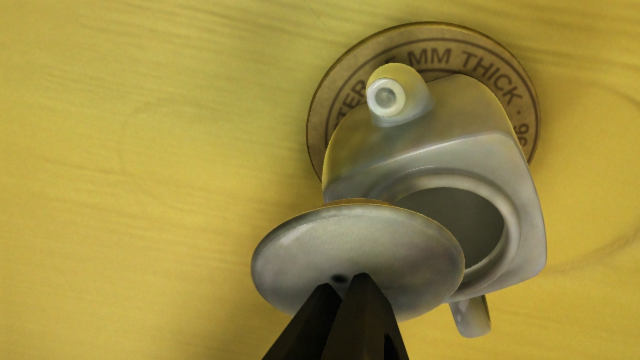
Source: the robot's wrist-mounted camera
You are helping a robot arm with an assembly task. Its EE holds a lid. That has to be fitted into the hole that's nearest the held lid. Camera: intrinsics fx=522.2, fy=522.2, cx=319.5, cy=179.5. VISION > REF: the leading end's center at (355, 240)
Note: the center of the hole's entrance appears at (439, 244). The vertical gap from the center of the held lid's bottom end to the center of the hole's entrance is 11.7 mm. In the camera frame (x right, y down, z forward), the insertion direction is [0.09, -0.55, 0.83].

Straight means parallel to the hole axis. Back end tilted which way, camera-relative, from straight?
Away from the camera.
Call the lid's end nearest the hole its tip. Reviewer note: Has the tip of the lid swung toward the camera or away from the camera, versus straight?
The tip has swung 14° toward the camera.
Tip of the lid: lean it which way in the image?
Right
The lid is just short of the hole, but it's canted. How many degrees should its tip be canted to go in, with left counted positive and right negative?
-2°
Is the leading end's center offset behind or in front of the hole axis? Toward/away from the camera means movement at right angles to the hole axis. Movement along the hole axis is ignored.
In front
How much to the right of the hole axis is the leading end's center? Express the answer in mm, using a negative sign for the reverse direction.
-23.9
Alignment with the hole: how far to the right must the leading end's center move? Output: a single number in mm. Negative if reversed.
23.9
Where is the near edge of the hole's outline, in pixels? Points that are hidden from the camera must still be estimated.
(439, 187)
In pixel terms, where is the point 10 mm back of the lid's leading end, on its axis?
(356, 270)
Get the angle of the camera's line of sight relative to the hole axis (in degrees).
41°
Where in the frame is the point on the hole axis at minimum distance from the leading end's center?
(443, 271)
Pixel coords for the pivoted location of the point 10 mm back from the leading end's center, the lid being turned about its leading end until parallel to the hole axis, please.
(353, 264)
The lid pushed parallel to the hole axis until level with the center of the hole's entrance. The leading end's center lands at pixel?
(356, 214)
